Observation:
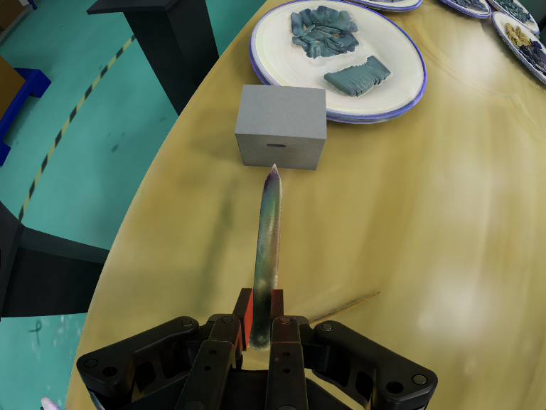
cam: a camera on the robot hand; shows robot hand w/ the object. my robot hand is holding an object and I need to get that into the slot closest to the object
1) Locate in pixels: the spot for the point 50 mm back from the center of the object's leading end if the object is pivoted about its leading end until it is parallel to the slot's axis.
(269, 227)

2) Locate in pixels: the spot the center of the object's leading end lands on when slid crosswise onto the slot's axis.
(274, 160)

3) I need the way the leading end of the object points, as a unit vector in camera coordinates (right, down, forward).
[0.07, -0.91, 0.41]

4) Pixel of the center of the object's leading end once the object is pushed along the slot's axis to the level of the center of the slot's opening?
(275, 148)

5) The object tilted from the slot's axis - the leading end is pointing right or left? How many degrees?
0°

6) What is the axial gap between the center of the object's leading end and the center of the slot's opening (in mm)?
13 mm

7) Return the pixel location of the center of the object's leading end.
(274, 163)

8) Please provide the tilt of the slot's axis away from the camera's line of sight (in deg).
61°

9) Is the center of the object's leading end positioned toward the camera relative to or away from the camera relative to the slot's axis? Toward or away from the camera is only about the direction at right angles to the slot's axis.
away

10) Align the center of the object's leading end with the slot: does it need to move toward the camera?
yes

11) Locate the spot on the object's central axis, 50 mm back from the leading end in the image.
(269, 224)

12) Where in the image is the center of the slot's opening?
(276, 145)

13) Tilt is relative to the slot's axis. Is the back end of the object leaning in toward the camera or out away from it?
toward
